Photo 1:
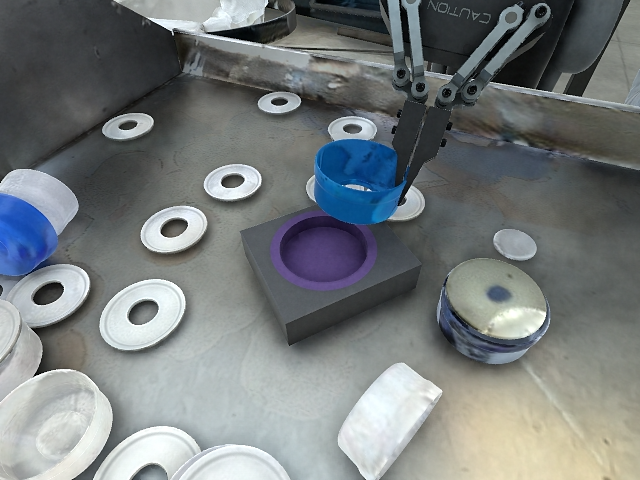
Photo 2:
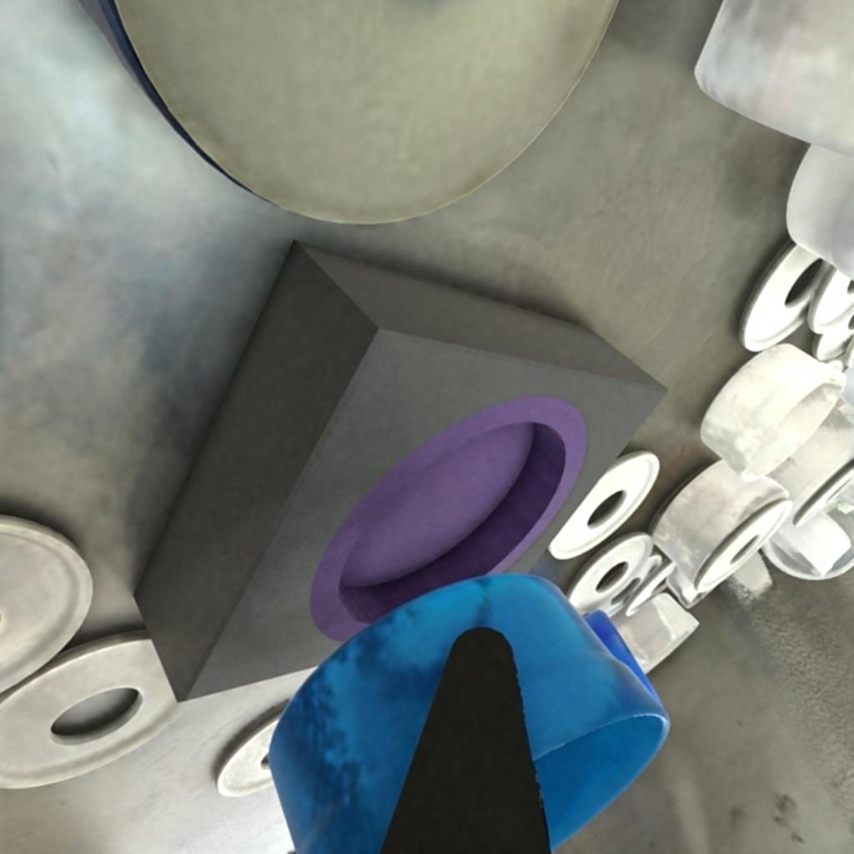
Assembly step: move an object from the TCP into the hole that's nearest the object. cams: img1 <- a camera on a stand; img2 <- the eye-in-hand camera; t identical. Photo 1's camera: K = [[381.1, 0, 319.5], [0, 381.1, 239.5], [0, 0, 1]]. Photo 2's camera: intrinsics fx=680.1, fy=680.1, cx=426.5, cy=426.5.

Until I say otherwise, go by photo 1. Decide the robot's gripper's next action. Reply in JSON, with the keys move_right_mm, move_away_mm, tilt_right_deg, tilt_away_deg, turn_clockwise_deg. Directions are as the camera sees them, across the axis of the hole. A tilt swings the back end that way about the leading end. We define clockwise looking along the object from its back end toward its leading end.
{"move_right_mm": -21.0, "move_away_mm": -20.4, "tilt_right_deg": -6, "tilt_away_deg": -4, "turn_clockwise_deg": 0}
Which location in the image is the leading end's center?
[355, 198]
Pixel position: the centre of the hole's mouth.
[323, 246]
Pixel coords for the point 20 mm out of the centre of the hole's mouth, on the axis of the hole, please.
[323, 226]
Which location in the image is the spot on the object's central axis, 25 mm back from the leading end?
[361, 167]
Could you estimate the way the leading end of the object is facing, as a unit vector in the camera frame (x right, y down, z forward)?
[-0.09, 0.72, 0.69]
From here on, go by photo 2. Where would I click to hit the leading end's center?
[422, 677]
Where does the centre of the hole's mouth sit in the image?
[460, 529]
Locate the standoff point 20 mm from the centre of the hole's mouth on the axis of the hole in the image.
[516, 598]
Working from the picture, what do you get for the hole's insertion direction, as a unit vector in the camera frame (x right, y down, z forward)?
[-0.55, -0.62, 0.56]
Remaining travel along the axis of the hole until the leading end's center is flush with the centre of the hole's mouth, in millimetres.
26.5 mm
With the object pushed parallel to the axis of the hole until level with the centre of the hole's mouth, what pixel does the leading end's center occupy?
[348, 566]
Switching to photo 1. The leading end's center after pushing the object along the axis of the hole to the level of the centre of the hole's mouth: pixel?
[353, 226]
